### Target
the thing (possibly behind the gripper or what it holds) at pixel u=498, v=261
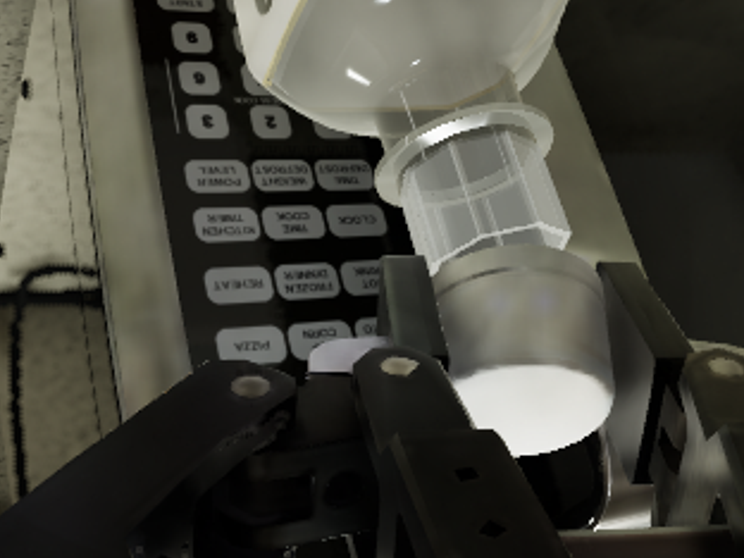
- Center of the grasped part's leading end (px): (509, 303)
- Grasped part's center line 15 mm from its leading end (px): (517, 378)
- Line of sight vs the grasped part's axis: 53.2 deg
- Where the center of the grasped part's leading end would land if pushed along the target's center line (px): (496, 263)
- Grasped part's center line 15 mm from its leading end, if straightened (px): (536, 386)

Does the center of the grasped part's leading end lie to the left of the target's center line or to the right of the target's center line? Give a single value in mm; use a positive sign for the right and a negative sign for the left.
-0.4

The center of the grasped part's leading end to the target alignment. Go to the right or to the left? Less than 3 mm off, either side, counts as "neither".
neither

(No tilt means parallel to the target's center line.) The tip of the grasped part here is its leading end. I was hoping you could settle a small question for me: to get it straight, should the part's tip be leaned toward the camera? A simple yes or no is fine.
Yes

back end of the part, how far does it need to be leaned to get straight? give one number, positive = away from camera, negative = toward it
+19.2°

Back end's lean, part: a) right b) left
b

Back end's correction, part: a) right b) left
a
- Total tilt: 21.3 deg
